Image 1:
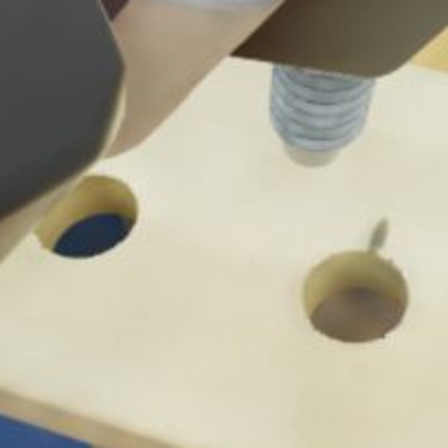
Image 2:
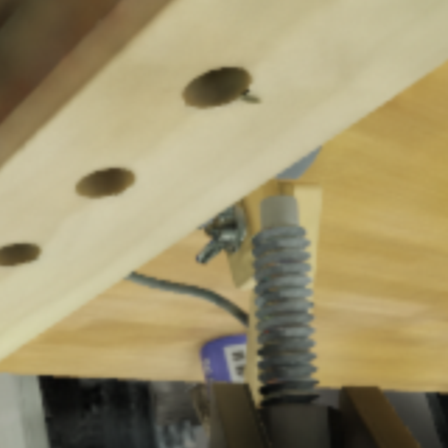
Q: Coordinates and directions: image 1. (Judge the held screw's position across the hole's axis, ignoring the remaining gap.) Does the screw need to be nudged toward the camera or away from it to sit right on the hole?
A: Toward it

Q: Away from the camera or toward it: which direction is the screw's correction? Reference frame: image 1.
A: Toward the camera.

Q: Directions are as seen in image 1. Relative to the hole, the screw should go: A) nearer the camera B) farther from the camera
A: A

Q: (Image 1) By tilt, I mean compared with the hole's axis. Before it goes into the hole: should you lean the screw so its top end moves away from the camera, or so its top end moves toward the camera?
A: away

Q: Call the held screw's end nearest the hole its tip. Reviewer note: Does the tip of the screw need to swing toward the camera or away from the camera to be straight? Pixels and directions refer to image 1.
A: The tip needs to swing 9° toward the camera.

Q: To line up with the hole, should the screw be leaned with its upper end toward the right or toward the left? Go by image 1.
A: Its upper end should be leaned toward the left.

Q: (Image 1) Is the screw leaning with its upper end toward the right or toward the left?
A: Its upper end is leaning toward the right.

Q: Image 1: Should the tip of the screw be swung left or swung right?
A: It should be swung right.

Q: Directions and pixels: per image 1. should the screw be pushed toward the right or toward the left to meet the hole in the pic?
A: toward the right

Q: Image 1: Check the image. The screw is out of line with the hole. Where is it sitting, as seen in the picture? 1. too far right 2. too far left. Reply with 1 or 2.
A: 2
